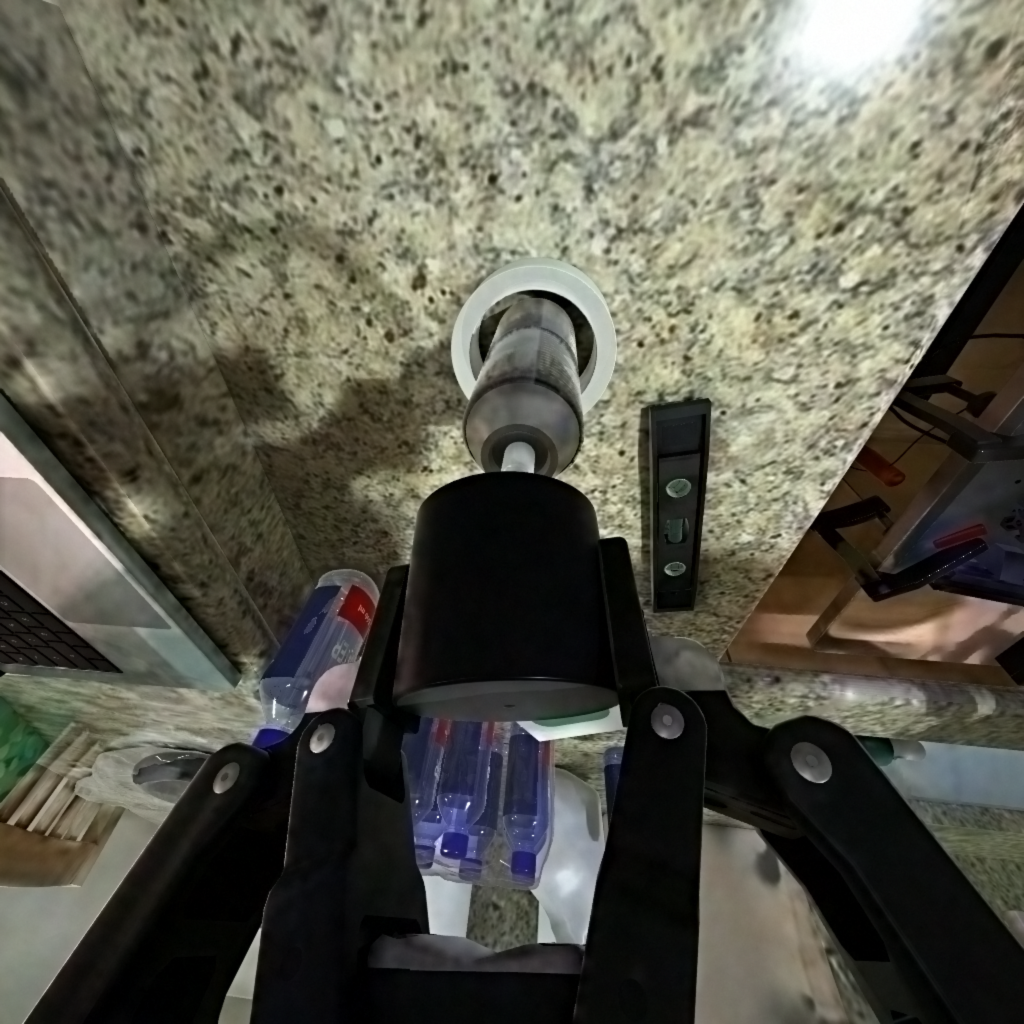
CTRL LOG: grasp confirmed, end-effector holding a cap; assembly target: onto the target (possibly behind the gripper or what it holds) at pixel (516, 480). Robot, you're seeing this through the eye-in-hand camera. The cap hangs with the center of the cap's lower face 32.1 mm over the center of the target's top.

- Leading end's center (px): (506, 528)
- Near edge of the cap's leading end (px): (518, 470)
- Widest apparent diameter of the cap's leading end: 180 px
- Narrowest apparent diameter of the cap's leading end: 98 px
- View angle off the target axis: 36°
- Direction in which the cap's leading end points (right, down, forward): [-0.02, -0.82, 0.57]
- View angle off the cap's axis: 58°
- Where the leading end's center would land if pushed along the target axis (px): (515, 466)
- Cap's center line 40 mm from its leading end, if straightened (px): (488, 653)
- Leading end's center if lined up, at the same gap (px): (507, 542)
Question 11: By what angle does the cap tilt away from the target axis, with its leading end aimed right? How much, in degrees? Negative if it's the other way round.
-8
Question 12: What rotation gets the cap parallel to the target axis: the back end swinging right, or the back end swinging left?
Left
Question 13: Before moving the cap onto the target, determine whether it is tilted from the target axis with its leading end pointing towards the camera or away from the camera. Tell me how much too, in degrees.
Towards, 15°
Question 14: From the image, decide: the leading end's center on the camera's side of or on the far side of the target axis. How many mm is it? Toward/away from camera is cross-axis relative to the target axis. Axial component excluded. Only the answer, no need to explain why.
Camera's side, 6 mm
